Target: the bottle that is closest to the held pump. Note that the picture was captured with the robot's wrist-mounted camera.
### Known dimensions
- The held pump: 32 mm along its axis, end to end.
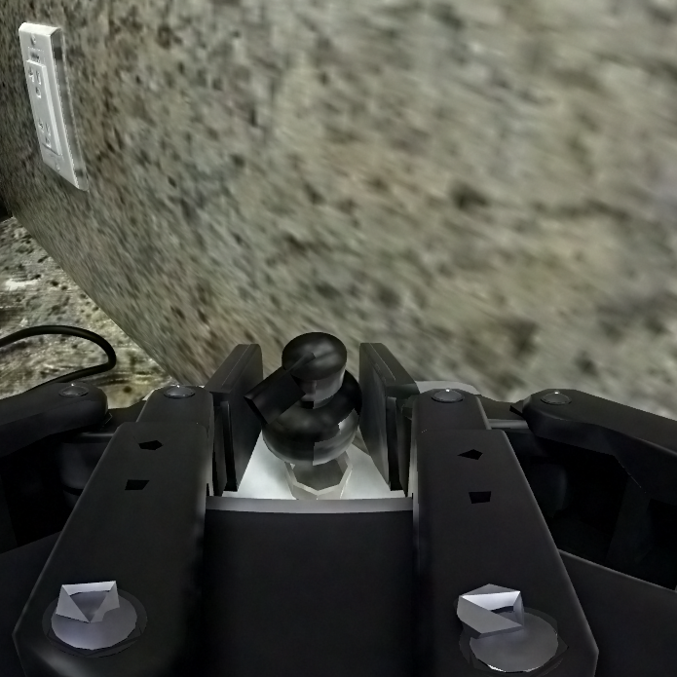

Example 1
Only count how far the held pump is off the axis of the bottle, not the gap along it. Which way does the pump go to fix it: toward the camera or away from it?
Toward the camera, 1.6 mm.

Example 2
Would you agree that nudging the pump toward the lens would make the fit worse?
No

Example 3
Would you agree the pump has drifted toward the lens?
No

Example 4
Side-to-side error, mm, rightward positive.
-3.8 mm
